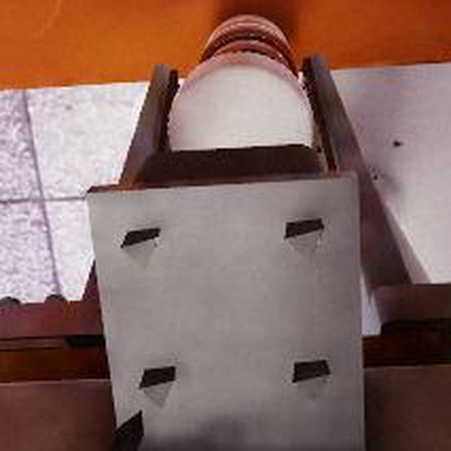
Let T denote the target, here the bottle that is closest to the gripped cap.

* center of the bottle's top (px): (247, 91)
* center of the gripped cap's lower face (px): (241, 118)
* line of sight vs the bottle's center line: 14°
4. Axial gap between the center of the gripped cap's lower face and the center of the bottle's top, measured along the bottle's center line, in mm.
Unclear when looking along the axis: about 14 to 32 mm. A look from the side would settle it.
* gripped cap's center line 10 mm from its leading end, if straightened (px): (240, 130)
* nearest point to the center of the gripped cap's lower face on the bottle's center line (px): (247, 118)
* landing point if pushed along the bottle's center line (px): (242, 92)
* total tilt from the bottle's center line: 5°
